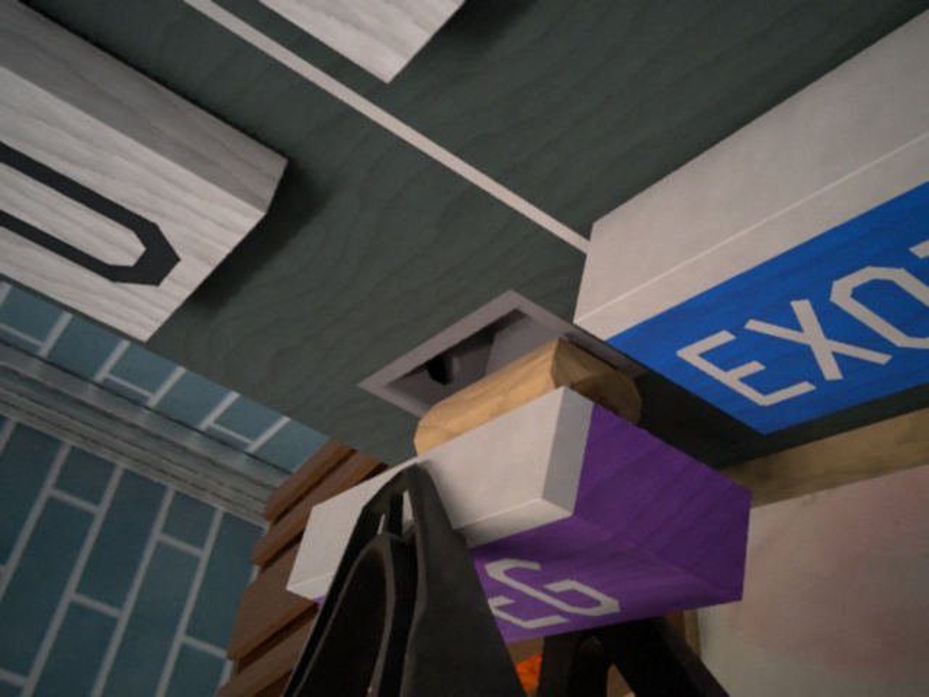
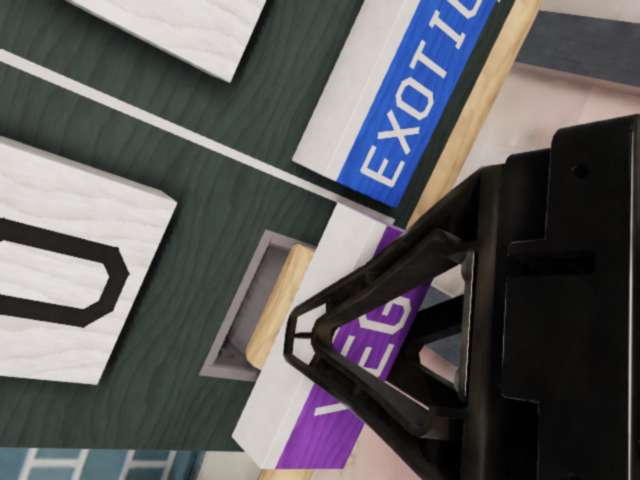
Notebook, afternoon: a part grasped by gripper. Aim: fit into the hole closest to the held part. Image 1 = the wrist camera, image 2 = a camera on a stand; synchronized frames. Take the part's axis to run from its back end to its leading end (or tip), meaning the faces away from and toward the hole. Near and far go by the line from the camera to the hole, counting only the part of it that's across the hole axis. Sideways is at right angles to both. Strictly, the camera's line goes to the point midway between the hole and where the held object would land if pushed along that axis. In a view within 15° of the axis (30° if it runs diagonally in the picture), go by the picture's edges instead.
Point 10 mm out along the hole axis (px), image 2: x=282, y=324
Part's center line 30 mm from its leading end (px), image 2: x=344, y=345
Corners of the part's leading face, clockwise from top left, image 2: x=292, y=242, x=327, y=254, x=280, y=357, x=243, y=352
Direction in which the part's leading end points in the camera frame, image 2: [-0.60, -0.35, 0.72]
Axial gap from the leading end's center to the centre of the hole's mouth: 2.2 mm
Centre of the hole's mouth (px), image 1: x=491, y=378
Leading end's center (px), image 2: x=286, y=302
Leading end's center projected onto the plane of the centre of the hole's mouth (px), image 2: x=282, y=299
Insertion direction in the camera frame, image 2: [-0.60, -0.36, 0.71]
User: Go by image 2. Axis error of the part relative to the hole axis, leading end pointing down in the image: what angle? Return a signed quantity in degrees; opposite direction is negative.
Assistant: 1
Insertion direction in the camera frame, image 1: [0.22, -0.84, 0.49]
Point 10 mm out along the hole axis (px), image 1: x=478, y=429
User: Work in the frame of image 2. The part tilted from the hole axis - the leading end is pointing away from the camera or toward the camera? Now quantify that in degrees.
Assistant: Away, 1 degree
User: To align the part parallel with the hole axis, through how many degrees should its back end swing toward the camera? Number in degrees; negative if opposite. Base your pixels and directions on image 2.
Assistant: -1
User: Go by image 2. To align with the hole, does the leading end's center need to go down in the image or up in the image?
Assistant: Down
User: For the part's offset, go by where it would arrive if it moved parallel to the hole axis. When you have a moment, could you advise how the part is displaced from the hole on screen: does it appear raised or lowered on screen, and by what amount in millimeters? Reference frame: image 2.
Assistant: Raised, 6.2 mm
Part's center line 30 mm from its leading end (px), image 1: x=490, y=557
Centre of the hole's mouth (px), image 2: x=265, y=310
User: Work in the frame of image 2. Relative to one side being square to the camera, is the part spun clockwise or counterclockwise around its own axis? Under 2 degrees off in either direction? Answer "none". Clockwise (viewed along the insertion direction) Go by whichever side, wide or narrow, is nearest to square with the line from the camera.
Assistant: Counterclockwise
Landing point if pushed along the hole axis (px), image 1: x=529, y=381
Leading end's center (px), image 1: x=527, y=392
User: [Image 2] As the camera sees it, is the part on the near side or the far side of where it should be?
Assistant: the far side
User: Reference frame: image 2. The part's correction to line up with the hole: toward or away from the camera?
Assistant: Toward
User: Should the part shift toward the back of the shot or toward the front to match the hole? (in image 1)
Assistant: Toward the back
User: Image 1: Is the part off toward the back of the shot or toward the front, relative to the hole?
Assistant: Toward the front
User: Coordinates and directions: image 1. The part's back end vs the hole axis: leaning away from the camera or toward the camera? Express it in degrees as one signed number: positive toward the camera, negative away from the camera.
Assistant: 1
